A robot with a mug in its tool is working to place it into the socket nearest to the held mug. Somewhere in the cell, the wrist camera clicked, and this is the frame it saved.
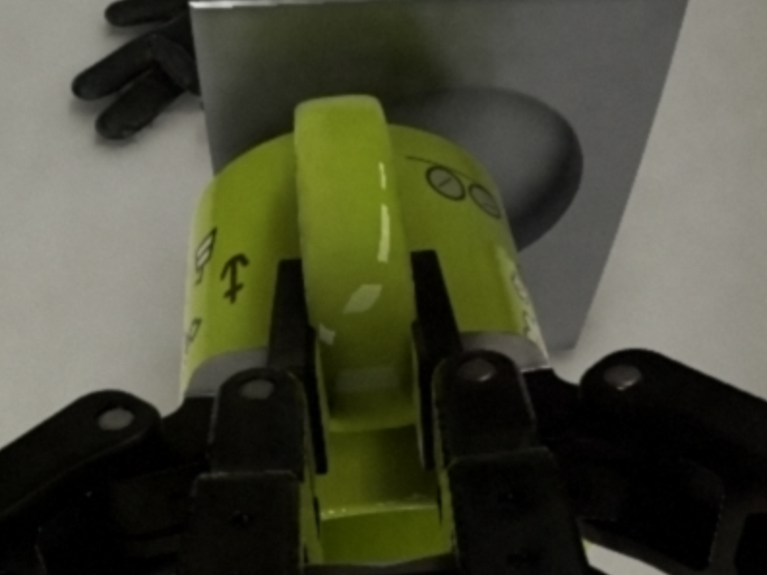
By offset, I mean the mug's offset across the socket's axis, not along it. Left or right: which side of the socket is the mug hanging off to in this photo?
left
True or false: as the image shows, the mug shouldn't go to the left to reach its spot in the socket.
True
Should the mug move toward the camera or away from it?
away
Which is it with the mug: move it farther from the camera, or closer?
Move it farther from the camera, 10.7 mm.
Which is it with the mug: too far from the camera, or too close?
Too close to the camera, 10.7 mm.
